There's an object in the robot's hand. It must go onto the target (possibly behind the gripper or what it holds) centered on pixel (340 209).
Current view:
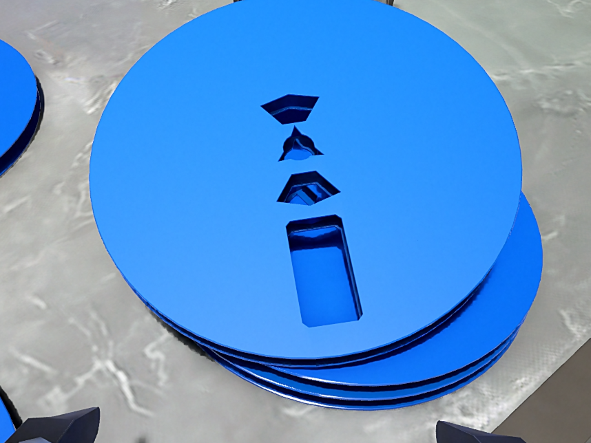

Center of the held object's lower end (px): (299, 161)
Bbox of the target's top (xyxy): [144, 93, 543, 383]
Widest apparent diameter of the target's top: 402 px
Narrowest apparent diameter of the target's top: 286 px
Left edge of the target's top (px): (152, 181)
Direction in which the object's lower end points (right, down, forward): [0.09, 0.50, 0.86]
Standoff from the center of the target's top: 27.8 mm
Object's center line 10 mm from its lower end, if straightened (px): (301, 144)
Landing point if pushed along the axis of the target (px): (294, 206)
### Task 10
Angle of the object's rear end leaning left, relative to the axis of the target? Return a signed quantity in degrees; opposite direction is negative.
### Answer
3
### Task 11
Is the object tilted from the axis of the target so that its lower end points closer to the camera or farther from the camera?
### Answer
Farther
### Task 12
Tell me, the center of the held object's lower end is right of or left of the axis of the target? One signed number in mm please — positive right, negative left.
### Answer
-21.1
